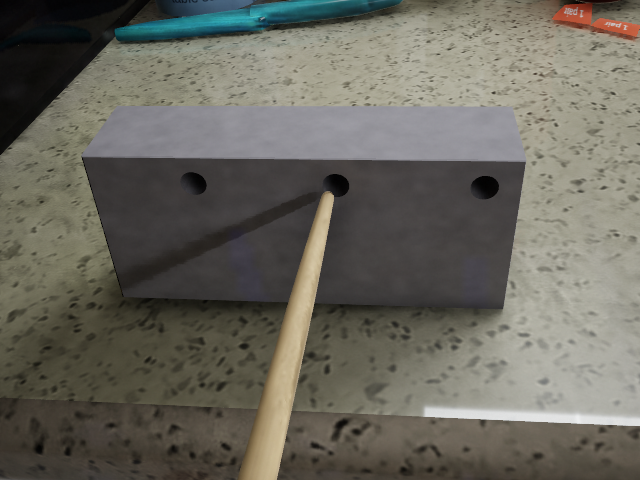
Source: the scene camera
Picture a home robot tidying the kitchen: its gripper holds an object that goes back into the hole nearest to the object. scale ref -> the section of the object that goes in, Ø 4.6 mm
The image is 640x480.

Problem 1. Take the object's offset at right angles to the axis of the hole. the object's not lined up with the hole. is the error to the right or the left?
to the left
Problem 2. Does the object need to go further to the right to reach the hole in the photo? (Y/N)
Y
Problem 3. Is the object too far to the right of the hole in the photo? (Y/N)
N
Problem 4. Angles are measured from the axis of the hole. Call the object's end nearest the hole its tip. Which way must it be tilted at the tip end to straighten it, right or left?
left
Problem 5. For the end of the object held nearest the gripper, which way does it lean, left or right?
left
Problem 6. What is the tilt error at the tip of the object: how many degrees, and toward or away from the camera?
4° away from the camera
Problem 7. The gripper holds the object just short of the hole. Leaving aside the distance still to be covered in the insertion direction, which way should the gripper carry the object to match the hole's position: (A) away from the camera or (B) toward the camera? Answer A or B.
B
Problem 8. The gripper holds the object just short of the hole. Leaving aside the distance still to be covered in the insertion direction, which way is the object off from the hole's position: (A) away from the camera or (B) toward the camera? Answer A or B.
A
